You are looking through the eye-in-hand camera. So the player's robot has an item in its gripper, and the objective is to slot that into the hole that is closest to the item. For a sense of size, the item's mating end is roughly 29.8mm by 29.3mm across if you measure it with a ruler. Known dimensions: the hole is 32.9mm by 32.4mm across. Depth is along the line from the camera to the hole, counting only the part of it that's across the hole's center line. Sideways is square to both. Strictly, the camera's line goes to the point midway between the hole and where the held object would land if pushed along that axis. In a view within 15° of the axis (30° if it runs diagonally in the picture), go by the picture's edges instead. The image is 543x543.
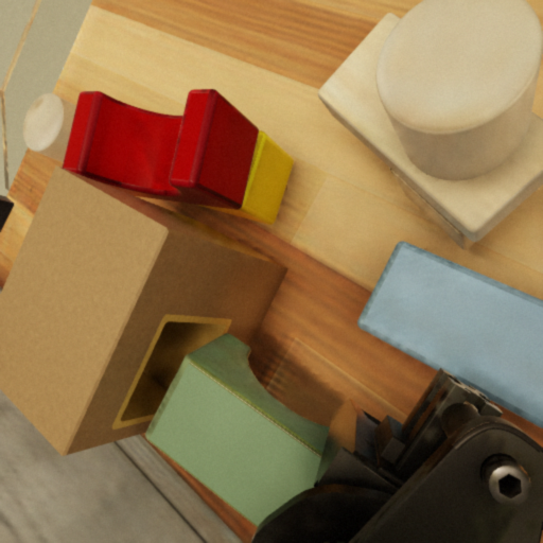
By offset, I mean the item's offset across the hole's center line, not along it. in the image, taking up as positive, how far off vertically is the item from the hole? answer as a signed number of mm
-1 mm
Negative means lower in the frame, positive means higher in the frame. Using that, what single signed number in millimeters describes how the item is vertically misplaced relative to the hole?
-1 mm
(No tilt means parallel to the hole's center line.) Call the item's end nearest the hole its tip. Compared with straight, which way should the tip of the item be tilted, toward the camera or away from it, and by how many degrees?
Away from the camera, 14°
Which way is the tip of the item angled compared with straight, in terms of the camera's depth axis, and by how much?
Toward the camera, 14°
